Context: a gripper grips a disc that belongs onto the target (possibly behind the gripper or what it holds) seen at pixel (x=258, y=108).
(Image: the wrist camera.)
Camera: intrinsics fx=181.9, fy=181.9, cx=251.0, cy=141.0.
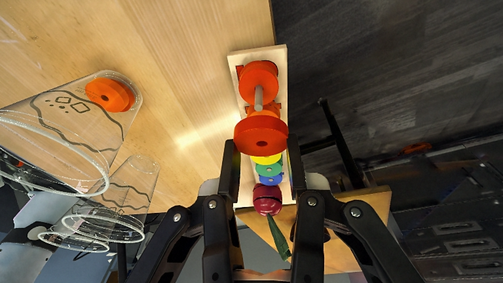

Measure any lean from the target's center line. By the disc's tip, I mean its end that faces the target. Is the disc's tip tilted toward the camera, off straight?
Yes.
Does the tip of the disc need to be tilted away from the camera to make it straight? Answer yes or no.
yes
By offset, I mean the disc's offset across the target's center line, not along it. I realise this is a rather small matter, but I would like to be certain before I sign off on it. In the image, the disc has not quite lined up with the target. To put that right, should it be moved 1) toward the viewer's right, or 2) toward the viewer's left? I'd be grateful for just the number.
2
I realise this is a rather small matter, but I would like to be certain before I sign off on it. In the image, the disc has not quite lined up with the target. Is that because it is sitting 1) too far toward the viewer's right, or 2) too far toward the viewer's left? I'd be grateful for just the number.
1
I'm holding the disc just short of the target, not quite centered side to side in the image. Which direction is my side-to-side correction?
Leftward.
